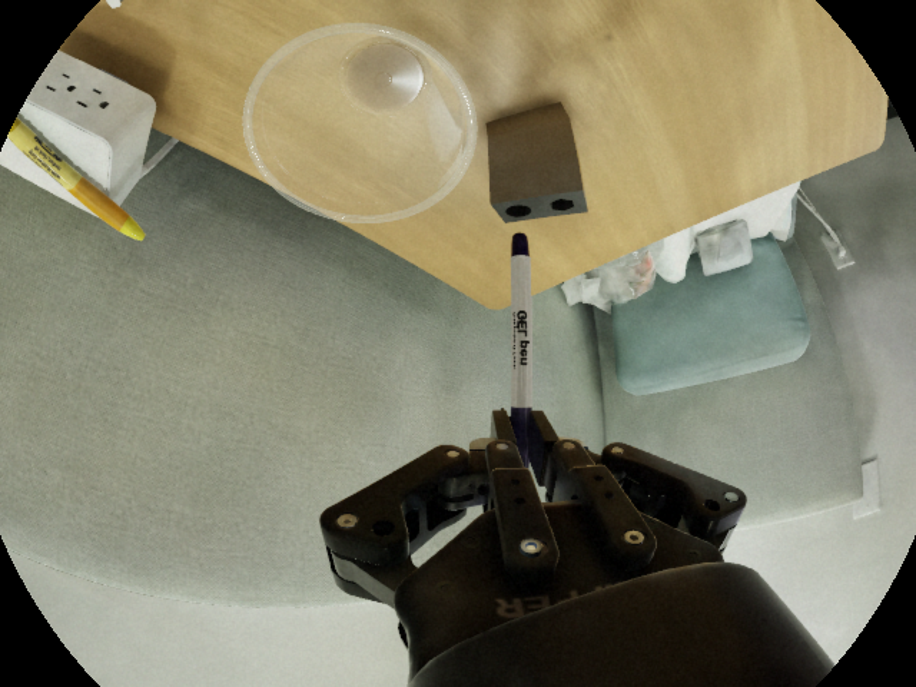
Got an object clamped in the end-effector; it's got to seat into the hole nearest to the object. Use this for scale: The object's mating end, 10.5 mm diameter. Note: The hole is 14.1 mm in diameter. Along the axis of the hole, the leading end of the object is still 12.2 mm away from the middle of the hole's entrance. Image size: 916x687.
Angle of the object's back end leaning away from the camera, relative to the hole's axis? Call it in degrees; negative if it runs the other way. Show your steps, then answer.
If it were straight, the object would be seen about 66° from end-on
It's seen about 65° from end-on
Its back end leans 66 - 65 = 1° nearer to the camera, so its leading end points further from the camera
Answer: -1
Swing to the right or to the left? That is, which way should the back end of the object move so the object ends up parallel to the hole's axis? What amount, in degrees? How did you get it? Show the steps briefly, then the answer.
Leading end at (519, 233)
50 mm back along its center line: (521, 325)
If it were straight, that would be at (522, 325)
The difference has a component of 1.6 px to the left
At about 1.97 px/mm, that's 1.6 / 1.97 = 0.8 mm
Its back end leans asin(0.8 / 50) = 1° that way, so its leading end points to the right
Answer: 1 deg right
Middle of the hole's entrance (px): (518, 211)
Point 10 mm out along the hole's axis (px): (519, 227)
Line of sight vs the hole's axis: 62 deg
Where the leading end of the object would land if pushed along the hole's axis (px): (518, 213)
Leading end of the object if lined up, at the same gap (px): (519, 231)
